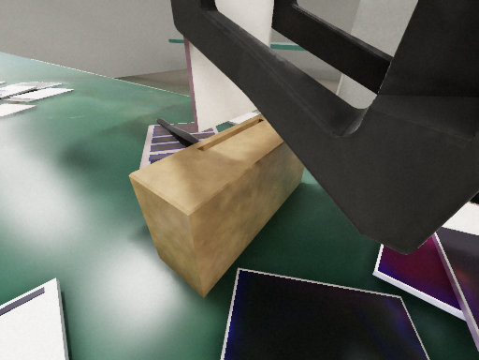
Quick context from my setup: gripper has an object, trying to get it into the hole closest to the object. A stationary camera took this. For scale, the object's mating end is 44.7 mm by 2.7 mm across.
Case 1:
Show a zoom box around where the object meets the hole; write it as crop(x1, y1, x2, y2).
crop(130, 0, 390, 260)
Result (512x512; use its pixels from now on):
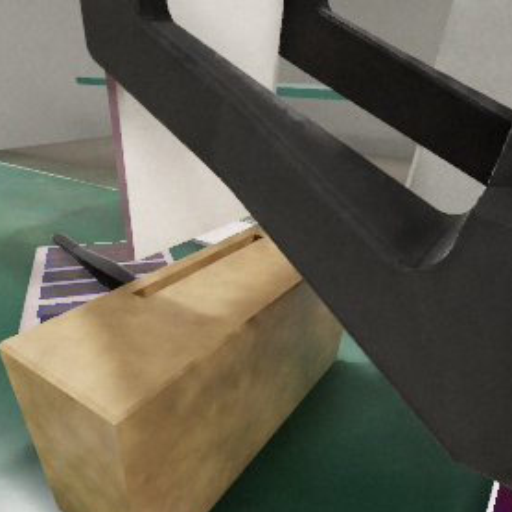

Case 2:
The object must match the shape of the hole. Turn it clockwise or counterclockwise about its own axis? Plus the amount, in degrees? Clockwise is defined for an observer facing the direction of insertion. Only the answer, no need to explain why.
Counterclockwise, 6 degrees

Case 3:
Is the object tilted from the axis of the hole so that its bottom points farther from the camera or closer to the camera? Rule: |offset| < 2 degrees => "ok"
Farther

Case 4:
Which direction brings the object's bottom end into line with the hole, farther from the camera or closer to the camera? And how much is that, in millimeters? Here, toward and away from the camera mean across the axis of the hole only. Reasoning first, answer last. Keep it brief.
Bottom at [204, 231], hole at [207, 260]
Gap along the axis ≈ 4.8 mm
Pushed straight in, it lands at [204, 250]
Its miss has a component of 10.5 px farther from the camera
Scale that way ≈ 1.58 px/mm
Offset = 10.5 / 1.58 = 6.6 mm
Answer: Closer, 6.6 mm
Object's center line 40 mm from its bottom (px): [208, 12]
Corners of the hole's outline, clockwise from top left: [131, 293], [252, 233], [264, 237], [144, 298]
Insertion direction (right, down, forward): [-0.02, 0.81, 0.59]
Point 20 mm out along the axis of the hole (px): [208, 168]
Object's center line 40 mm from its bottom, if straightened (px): [205, 13]
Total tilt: 3 degrees
